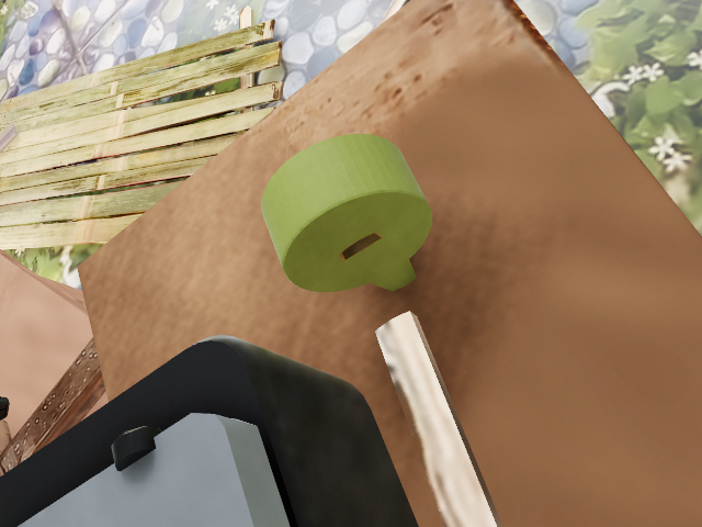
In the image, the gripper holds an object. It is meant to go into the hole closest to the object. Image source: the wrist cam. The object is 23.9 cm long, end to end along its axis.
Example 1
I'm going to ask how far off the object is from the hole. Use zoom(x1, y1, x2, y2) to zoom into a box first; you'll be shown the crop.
zoom(230, 150, 530, 450)
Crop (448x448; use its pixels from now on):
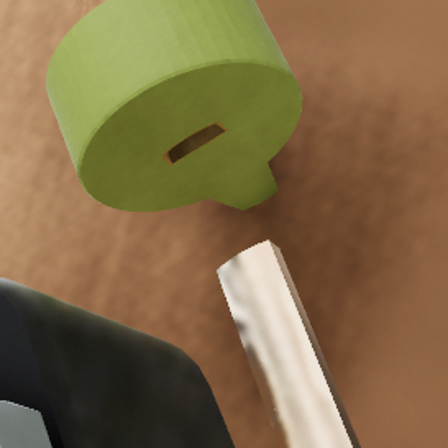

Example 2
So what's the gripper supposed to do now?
Swing the object's back end 3° to the right and 11° further from the camera, pivoting on its leading end. Then guide it straight in.

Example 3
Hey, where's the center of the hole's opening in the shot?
[193, 142]

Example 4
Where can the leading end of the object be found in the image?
[245, 258]

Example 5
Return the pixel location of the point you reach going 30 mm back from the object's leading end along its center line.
[293, 384]

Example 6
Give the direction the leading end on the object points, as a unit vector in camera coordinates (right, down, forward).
[-0.25, -0.70, 0.67]

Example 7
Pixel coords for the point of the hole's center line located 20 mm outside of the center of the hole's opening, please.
[227, 218]

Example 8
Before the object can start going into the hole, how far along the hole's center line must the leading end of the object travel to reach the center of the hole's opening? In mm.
29.9 mm

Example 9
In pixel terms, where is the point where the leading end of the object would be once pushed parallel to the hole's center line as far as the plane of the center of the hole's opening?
[193, 142]

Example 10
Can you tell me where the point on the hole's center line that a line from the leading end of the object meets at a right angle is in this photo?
[245, 259]
